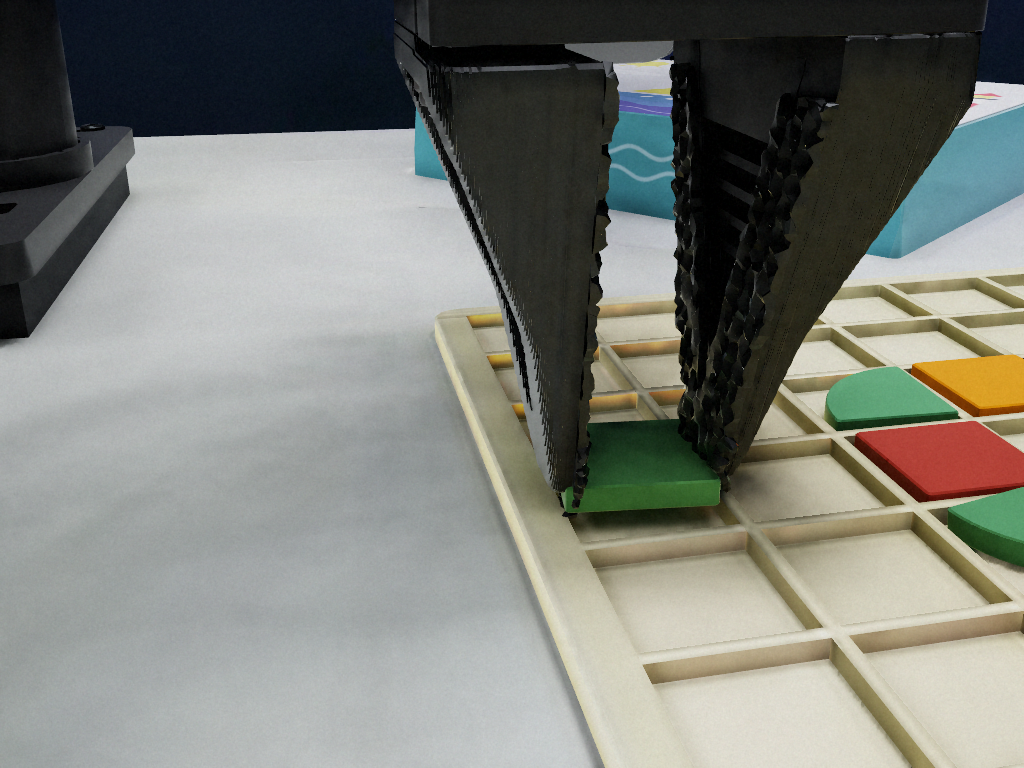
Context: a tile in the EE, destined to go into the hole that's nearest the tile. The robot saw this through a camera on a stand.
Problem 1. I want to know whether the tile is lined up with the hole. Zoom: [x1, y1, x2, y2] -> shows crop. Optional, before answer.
[420, 260, 840, 680]
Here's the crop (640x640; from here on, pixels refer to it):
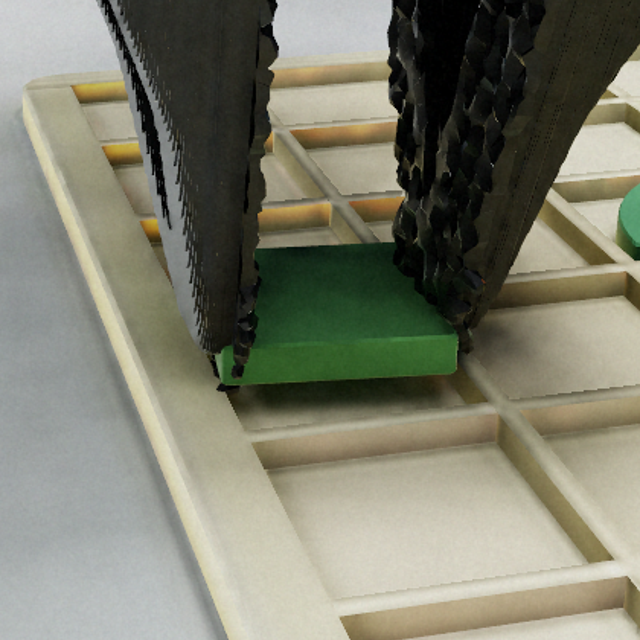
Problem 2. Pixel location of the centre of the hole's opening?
(330, 357)
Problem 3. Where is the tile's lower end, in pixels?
(319, 327)
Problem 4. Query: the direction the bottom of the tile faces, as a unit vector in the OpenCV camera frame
[0.02, 0.93, 0.37]
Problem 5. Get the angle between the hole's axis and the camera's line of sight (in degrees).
62.2 degrees
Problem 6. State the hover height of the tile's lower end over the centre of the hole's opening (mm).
1.4 mm
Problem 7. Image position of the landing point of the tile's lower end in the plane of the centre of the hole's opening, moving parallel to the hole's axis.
(318, 338)
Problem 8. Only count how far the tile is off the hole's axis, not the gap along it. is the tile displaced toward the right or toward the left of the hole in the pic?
toward the left
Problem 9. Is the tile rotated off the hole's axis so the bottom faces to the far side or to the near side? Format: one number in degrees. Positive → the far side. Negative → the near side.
-0.3
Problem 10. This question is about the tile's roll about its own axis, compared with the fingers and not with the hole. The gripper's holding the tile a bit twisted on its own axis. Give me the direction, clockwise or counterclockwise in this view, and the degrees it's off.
Clockwise, 5.4°
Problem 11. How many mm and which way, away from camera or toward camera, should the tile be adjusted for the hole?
4.5 mm toward the camera.
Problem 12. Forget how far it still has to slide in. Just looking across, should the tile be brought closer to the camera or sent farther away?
closer
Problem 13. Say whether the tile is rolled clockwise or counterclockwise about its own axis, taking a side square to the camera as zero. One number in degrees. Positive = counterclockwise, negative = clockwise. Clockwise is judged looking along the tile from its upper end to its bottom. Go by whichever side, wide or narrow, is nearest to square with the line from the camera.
10.7
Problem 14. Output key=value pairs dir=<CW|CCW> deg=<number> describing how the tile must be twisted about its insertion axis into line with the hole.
dir=CCW deg=7.3
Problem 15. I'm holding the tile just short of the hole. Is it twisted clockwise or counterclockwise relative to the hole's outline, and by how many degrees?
Clockwise, 7.3 degrees.
